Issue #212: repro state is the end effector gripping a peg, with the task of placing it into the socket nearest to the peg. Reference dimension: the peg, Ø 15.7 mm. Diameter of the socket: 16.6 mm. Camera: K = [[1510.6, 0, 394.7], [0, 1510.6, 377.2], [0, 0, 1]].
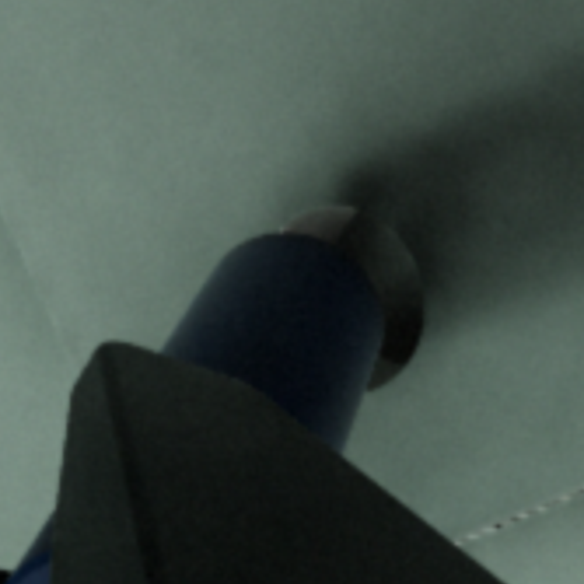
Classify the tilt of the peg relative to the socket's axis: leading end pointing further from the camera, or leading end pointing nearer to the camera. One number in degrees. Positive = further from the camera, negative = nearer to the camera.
13
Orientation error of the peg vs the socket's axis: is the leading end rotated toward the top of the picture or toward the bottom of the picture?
up
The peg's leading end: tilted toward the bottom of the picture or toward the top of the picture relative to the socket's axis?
up
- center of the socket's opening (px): (338, 301)
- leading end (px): (293, 317)
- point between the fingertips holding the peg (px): (100, 508)
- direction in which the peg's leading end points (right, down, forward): [0.14, -0.43, 0.89]
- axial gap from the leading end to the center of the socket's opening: 8.0 mm
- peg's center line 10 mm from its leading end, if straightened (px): (229, 336)
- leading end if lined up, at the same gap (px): (293, 315)
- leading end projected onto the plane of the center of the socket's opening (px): (338, 303)
